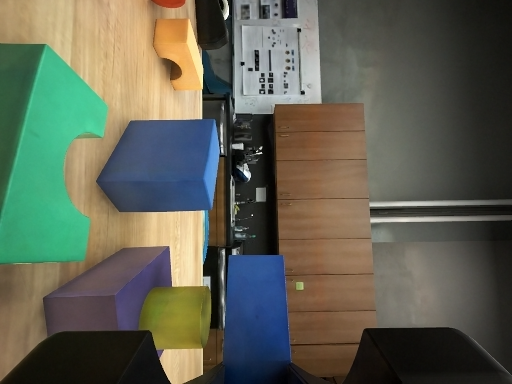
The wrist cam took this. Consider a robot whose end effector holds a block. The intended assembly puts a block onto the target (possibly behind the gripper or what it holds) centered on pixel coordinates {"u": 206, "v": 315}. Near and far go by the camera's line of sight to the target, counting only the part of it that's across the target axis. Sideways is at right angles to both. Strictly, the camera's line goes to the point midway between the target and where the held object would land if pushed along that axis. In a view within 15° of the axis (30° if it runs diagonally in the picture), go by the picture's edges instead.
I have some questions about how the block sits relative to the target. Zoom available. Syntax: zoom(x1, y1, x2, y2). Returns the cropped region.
zoom(150, 184, 350, 384)
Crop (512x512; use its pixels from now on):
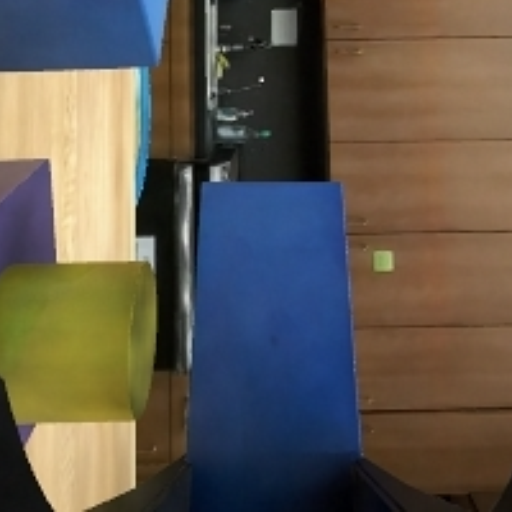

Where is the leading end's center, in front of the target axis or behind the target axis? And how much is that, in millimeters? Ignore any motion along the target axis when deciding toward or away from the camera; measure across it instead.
Can't tell exactly from this view: probably between 6.0 mm in front and 10.0 mm behind. A closer look or another angle would help.

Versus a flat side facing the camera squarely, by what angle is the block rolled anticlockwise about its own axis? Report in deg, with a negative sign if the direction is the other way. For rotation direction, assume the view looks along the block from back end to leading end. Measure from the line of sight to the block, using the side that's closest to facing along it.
-2.6

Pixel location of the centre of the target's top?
(144, 336)

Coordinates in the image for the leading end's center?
(205, 357)

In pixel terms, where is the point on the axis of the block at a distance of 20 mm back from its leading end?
(278, 356)

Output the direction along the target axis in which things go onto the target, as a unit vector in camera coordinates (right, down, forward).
[-1.00, 0.02, 0.00]

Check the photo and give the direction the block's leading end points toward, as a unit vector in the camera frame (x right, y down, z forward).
[-1.00, 0.00, -0.01]

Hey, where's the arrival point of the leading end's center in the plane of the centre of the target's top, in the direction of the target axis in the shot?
(147, 358)

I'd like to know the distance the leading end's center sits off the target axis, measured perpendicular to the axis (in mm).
7.8
